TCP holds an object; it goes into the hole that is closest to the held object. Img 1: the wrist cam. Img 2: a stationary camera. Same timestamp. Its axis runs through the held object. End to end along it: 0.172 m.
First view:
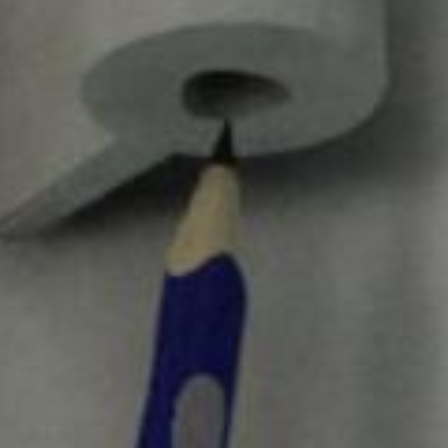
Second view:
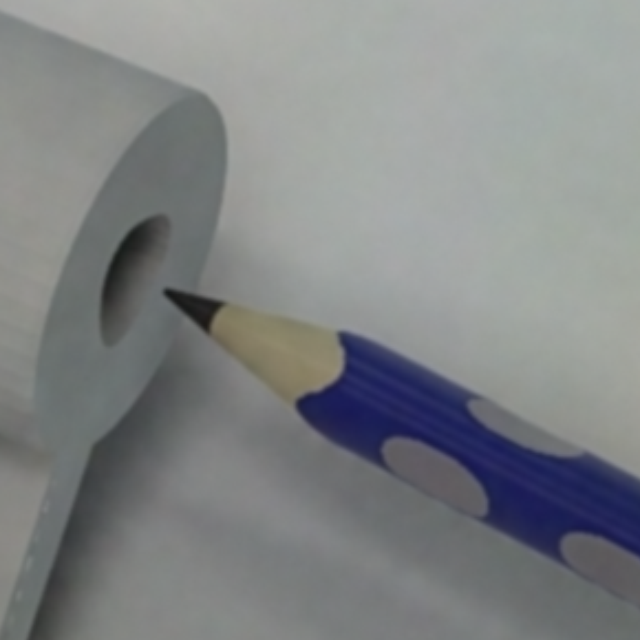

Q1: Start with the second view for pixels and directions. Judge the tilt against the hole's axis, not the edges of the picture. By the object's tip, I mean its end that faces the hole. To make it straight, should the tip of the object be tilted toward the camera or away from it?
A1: The tip should be tilted 8° toward the camera.

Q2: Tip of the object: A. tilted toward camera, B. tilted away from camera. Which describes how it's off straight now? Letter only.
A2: B

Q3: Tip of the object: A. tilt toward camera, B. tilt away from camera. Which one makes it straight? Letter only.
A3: A

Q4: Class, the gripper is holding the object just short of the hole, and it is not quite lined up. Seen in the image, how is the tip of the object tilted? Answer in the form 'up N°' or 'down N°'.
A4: up 4°

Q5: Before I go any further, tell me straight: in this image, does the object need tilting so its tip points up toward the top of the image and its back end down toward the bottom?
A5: No
